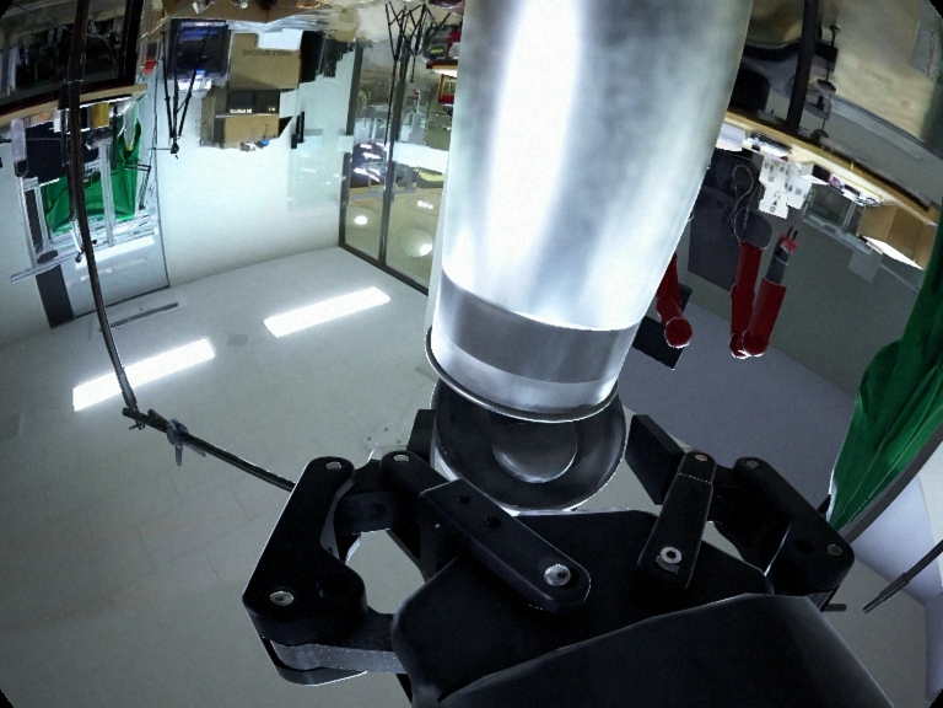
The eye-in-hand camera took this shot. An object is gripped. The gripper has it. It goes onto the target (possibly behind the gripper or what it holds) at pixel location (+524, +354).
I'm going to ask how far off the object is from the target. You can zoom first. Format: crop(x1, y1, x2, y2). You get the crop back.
crop(380, 270, 750, 640)
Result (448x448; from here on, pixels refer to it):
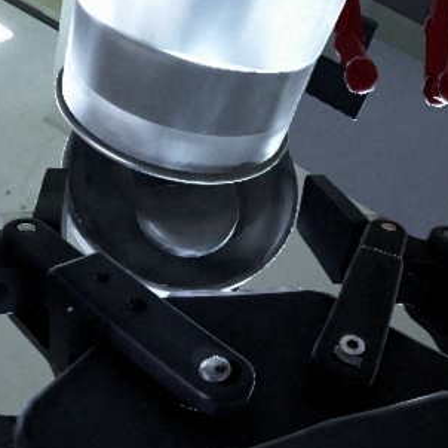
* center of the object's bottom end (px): (185, 171)
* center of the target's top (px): (174, 102)
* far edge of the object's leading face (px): (213, 80)
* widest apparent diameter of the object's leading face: 244 px
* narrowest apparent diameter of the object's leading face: 214 px
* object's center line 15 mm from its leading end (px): (177, 189)
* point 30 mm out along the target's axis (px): (156, 166)
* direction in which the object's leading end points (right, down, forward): [0.09, -0.57, -0.82]
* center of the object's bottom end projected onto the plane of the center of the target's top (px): (200, 127)
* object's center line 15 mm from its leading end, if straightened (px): (175, 201)
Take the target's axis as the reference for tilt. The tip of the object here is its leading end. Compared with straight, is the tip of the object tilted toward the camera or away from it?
The tip is tilted 22° toward the camera.
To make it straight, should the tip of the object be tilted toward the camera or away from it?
The tip should be tilted 22° away from the camera.
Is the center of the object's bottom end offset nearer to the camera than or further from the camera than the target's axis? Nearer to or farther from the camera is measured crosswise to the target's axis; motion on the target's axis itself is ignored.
nearer
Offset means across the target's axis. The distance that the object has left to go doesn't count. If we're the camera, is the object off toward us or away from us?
toward us
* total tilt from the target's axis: 22°
